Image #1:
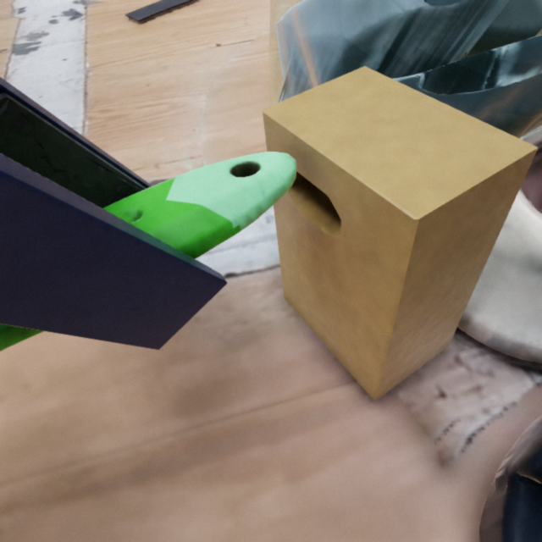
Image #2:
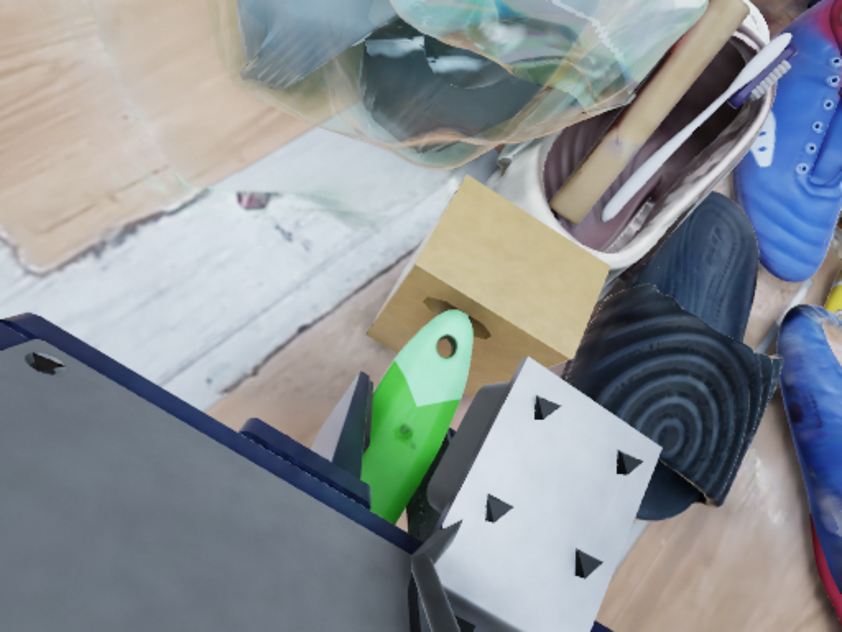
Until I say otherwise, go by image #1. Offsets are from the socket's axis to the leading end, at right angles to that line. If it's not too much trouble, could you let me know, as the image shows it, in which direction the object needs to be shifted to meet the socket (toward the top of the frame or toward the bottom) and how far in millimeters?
Toward the bottom of the frame, 14 mm

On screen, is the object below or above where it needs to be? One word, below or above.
above

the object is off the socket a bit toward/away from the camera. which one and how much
toward, 10 mm

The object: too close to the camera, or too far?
Too close
